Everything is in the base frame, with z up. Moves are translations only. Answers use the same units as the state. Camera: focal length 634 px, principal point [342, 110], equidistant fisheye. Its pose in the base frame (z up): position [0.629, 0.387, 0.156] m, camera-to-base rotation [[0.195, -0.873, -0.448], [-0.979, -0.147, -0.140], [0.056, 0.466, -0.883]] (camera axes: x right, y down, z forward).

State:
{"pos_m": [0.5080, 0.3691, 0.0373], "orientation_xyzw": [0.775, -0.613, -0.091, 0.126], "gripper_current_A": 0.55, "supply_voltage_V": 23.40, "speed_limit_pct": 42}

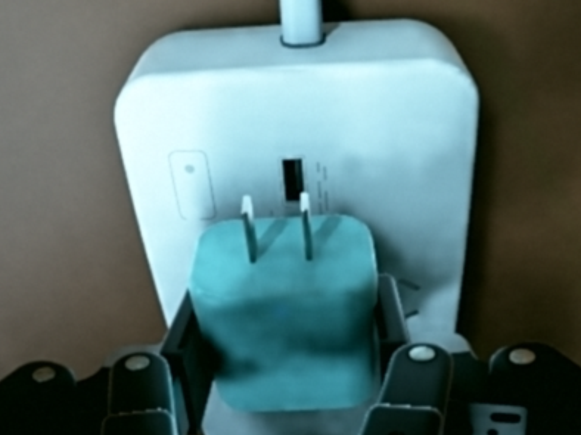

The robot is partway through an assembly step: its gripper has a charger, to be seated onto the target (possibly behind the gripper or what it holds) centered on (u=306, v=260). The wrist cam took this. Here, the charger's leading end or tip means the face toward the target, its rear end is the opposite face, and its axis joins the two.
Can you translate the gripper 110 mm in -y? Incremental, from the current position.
[0.0000, -0.1100, 0.0000]
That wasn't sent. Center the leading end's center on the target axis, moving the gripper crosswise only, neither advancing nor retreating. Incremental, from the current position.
[0.0040, -0.0038, 0.0000]
